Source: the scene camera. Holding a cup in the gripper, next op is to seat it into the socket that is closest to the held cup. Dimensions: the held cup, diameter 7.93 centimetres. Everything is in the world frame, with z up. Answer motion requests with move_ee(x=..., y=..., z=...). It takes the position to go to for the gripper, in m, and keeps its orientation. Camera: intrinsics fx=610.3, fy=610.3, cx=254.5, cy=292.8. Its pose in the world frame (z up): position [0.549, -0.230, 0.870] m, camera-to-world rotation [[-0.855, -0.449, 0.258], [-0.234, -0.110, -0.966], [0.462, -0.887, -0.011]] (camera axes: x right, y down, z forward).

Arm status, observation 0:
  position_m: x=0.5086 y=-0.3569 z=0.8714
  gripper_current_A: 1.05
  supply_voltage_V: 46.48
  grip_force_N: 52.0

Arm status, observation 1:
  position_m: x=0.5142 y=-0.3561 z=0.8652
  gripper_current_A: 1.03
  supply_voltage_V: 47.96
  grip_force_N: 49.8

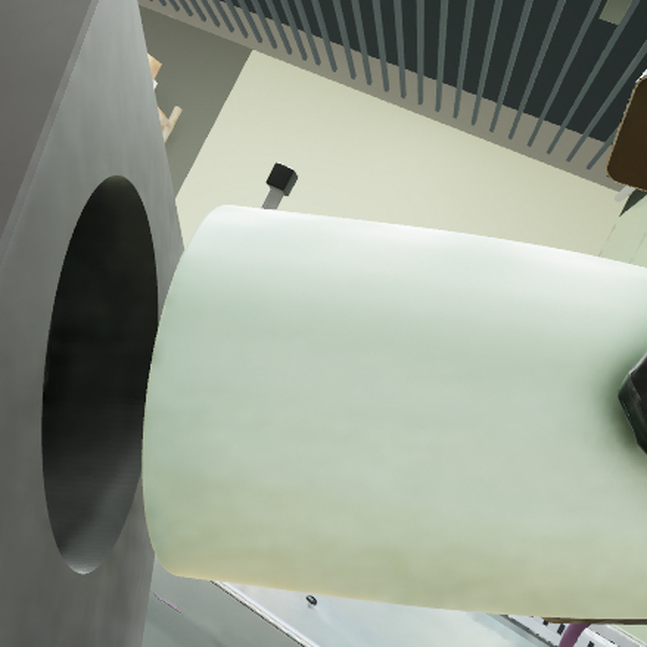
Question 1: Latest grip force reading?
49.8 N

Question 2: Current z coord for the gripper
0.8652

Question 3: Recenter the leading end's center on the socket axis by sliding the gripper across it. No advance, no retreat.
move_ee(x=0.5145, y=-0.3511, z=0.8680)
